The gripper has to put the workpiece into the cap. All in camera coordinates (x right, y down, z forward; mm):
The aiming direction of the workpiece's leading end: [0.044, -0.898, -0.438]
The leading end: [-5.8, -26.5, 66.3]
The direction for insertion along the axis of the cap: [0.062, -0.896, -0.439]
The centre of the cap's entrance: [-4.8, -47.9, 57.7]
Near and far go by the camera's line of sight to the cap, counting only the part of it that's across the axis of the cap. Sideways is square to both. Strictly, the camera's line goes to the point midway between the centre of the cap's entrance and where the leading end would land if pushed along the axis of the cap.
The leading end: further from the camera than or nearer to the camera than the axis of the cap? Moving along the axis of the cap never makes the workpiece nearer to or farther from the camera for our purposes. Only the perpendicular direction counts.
nearer
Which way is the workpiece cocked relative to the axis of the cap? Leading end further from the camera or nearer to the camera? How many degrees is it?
0°
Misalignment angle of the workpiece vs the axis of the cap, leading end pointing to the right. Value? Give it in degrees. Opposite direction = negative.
-1
